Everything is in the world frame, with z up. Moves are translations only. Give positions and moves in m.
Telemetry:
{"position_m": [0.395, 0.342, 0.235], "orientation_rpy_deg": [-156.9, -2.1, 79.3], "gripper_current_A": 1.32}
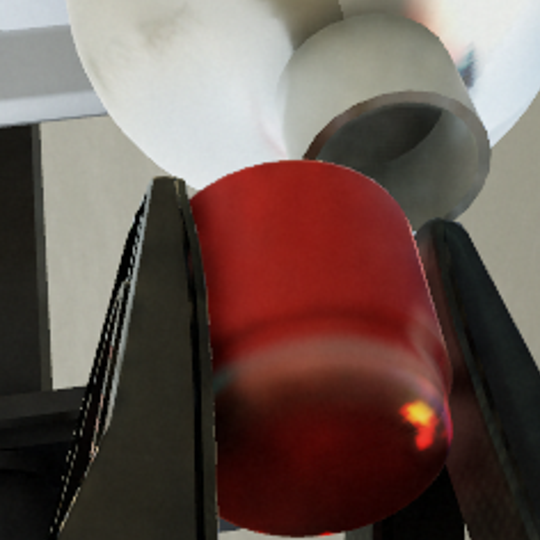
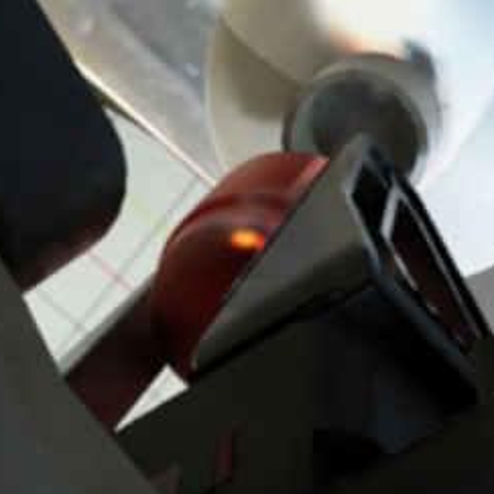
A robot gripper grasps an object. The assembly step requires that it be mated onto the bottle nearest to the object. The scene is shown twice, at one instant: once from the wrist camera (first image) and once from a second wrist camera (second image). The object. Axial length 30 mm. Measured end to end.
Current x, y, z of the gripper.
[0.395, 0.342, 0.235]
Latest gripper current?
1.32 A
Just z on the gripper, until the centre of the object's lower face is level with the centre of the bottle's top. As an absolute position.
[0.395, 0.342, 0.227]
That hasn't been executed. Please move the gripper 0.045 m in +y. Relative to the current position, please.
[0.000, 0.045, 0.000]
